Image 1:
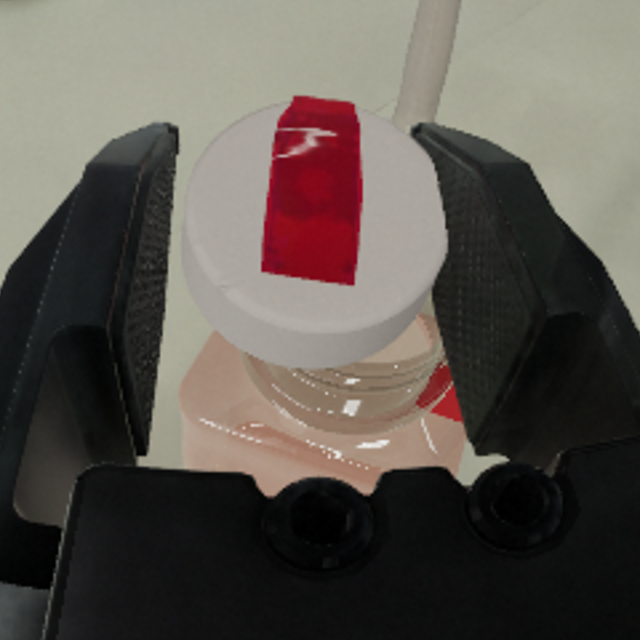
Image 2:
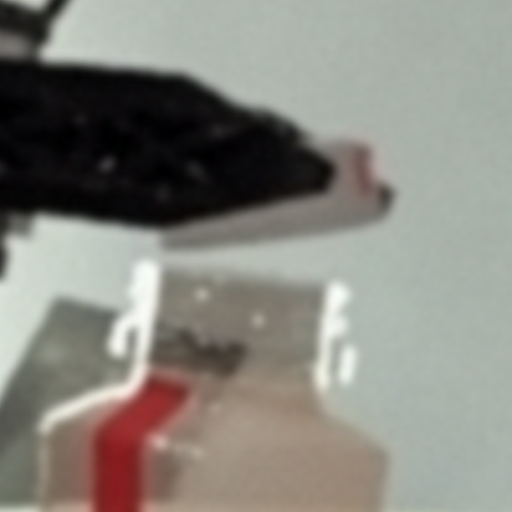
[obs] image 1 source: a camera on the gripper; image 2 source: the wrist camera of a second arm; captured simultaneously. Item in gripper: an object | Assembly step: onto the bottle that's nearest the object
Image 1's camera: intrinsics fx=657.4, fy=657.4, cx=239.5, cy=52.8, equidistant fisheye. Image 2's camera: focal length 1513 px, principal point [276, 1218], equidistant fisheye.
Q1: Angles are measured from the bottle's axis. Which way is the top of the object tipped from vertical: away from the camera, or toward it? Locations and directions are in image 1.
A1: toward

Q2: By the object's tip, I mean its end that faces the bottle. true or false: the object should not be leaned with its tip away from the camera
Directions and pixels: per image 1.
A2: true

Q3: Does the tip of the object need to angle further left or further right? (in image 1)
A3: Further right

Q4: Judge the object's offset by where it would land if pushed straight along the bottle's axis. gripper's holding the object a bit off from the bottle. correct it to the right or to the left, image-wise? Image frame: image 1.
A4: to the right
